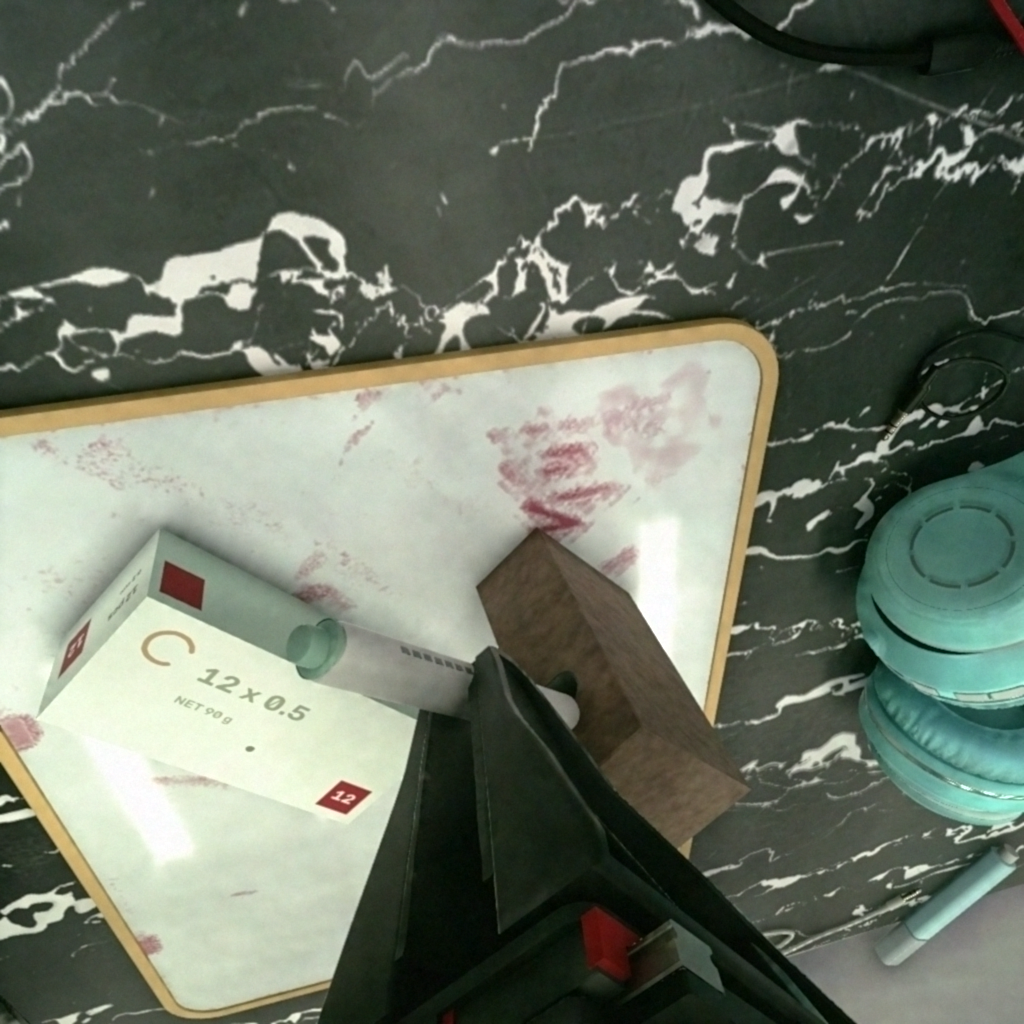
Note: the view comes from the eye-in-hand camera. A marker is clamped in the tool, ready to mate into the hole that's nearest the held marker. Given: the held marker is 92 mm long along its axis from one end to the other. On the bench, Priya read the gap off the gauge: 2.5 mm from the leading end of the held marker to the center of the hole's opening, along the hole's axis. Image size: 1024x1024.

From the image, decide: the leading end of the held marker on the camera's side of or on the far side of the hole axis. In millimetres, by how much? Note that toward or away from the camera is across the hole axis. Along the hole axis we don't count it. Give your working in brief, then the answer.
Leading end at [561, 718], hole at [557, 695]
Gap along the axis ≈ 2.5 mm
Pushed straight in, it lands at [567, 721]
Its miss has a component of 20.2 px towards the camera
Scale that way ≈ 2.51 px/mm
Offset = 20.2 / 2.51 = 8.0 mm
So: Camera's side, 8.0 mm
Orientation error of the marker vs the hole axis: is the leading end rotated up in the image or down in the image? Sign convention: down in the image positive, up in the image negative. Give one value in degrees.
-6
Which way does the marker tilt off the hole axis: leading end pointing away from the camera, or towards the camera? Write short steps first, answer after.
Leading end at [561, 718]
50 mm back along its center line: [442, 684]
If it were straight, that would be at [427, 647]
The difference has a component of 25.6 px towards the camera
At about 2.43 px/mm, that's 25.6 / 2.43 = 10.5 mm
Its back end leans asin(10.5 / 50) = 12° that way, so its leading end points away from the camera
So: Away
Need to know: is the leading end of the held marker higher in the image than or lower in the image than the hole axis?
Lower
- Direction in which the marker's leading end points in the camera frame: [0.59, 0.35, 0.73]
